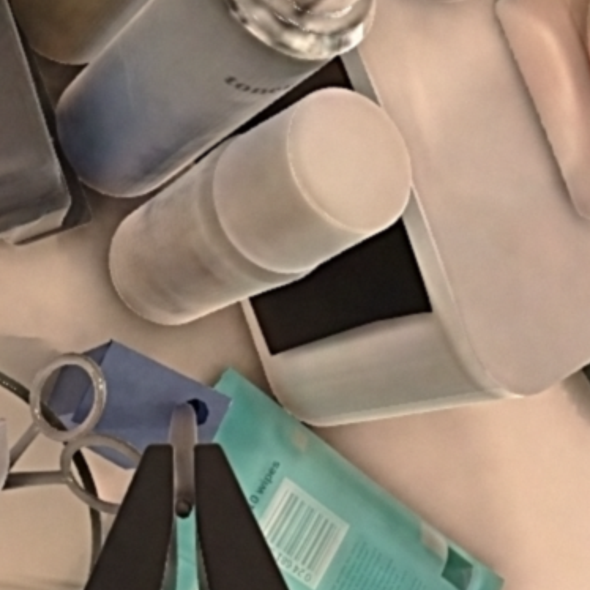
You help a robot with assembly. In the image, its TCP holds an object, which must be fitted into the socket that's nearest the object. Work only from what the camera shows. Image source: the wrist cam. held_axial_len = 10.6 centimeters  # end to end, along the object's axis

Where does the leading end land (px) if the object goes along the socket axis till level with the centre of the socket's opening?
(183, 412)
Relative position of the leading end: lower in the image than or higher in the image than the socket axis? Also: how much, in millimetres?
Higher, 0.1 mm
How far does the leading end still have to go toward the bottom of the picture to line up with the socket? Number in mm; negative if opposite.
0.1
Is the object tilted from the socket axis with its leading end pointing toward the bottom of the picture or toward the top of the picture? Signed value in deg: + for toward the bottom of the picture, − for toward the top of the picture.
-4.2
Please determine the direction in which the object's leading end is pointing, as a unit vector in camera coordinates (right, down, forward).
[0.03, 0.01, 1.00]
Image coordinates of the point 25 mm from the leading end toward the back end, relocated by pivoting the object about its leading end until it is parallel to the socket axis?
(192, 419)
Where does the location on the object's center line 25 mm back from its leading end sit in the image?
(184, 427)
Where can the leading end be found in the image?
(184, 412)
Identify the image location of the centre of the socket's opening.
(195, 412)
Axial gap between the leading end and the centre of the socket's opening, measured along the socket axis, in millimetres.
Can't tell exactly when looking along the axis: roughly 0 to 8 mm. A look from the side would help.
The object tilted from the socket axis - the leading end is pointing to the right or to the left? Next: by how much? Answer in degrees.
Right, 3.9°
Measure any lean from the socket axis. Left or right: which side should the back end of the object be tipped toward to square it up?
Right
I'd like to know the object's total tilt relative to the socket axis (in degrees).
5.7°
